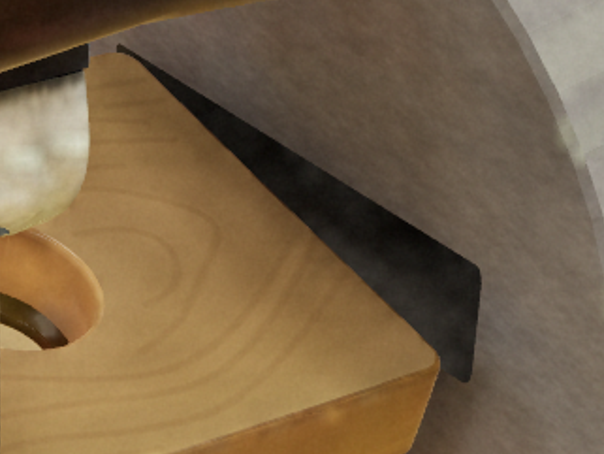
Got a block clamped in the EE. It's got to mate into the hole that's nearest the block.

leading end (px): (274, 239)
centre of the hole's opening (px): (288, 211)
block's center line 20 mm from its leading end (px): (69, 302)
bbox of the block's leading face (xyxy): [105, 39, 458, 449]
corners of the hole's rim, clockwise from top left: (110, 37), (481, 268), (474, 393), (111, 159)
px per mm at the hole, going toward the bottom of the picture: 13.0
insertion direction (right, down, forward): [0.68, -0.42, 0.60]
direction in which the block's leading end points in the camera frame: [0.68, -0.29, 0.67]
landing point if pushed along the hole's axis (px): (315, 219)
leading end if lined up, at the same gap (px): (248, 231)
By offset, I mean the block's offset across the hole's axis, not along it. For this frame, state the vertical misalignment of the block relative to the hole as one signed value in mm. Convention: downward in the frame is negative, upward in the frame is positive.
-1.4 mm
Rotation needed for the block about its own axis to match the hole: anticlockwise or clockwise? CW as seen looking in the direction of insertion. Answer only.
anticlockwise
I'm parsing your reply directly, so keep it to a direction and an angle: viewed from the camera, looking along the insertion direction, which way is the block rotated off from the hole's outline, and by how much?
clockwise 11°
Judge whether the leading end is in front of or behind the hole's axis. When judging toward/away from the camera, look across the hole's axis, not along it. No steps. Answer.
in front
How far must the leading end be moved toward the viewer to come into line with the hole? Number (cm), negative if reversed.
-0.28
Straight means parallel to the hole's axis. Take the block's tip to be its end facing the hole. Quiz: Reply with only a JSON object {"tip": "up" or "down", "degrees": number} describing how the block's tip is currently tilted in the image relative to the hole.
{"tip": "down", "degrees": 7}
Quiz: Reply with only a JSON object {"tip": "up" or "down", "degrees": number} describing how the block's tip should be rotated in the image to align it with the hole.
{"tip": "up", "degrees": 7}
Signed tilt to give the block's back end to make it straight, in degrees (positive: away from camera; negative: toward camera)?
+4°
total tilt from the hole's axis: 8°
